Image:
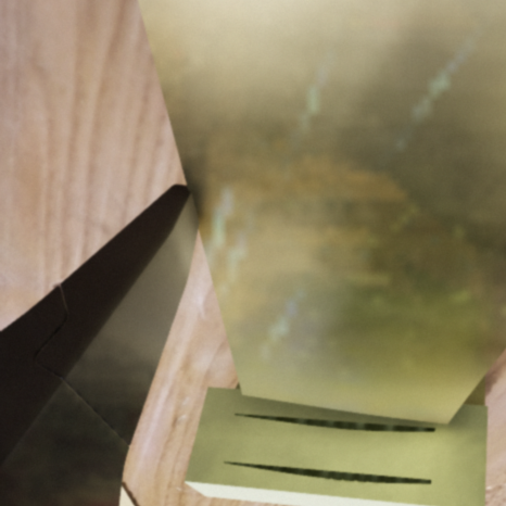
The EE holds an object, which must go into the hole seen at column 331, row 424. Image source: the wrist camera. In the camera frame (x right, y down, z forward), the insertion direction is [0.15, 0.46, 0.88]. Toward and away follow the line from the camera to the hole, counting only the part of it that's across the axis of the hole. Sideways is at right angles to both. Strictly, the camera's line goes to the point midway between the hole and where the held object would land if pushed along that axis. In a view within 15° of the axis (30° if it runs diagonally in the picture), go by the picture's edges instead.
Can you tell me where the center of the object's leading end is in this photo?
[345, 410]

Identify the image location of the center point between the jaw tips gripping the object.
[391, 222]

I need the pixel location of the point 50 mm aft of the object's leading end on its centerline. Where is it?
[355, 361]

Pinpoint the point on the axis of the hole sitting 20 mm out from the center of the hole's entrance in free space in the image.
[322, 406]

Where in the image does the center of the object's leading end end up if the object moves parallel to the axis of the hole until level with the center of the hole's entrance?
[349, 419]

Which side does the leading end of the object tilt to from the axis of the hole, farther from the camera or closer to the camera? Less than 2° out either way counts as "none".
farther

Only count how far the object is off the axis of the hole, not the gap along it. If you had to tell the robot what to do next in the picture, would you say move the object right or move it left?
I'd say move it left.

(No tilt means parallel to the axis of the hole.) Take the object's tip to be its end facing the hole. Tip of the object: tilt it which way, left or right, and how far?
10.1° to the right

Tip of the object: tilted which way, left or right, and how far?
10.1° to the left
